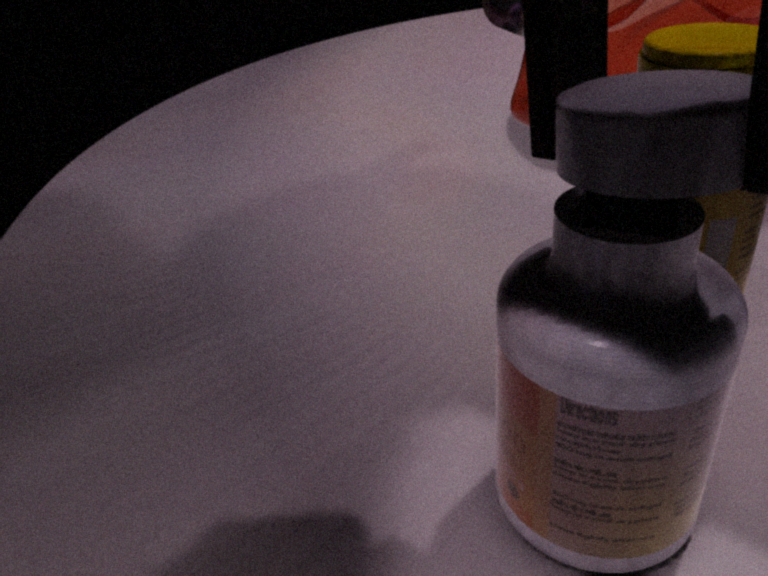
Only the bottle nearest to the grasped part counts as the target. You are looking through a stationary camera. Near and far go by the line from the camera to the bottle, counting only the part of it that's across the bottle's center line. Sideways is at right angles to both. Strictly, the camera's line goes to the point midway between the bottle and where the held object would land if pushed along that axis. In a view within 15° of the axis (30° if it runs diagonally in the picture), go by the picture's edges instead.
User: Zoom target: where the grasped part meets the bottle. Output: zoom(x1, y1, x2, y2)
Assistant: zoom(418, 20, 768, 370)
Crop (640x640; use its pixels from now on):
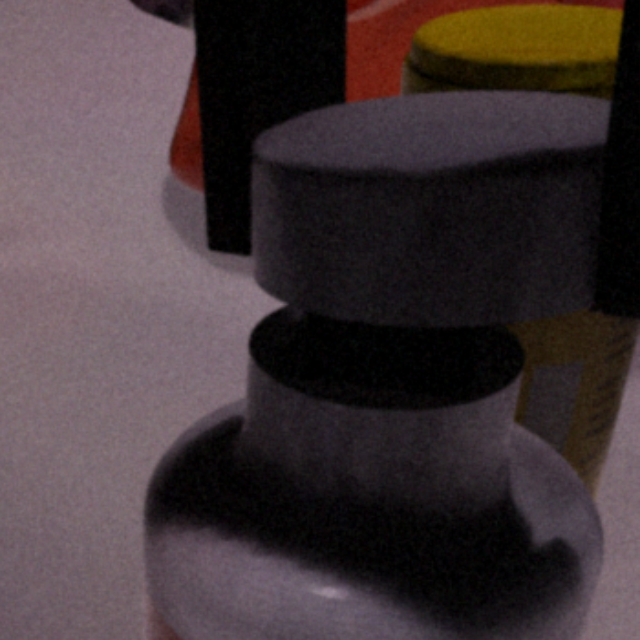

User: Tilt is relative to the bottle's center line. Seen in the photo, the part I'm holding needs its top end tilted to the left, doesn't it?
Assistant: No

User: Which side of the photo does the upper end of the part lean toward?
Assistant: The left.

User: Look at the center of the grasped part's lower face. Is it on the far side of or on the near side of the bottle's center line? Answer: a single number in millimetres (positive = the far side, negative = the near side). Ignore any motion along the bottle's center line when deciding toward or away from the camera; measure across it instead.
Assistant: -2.5

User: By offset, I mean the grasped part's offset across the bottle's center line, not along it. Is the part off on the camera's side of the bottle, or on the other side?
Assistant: the camera's side

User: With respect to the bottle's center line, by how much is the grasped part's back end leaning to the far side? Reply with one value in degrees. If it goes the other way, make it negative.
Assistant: +4

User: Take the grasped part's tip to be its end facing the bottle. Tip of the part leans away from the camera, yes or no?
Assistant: No

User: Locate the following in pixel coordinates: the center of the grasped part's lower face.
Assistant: [435, 262]

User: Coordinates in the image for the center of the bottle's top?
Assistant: [382, 345]

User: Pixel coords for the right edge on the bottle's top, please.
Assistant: [526, 357]

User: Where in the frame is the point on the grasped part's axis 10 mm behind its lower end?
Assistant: [441, 171]

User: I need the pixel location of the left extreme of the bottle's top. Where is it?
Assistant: [248, 335]

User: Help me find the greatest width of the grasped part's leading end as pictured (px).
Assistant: 388 px

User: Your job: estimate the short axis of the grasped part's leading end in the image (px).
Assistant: 116 px

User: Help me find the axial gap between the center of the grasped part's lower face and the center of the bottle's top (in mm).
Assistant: 11.9 mm

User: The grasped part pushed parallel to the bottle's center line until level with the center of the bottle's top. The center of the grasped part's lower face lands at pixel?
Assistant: [421, 358]
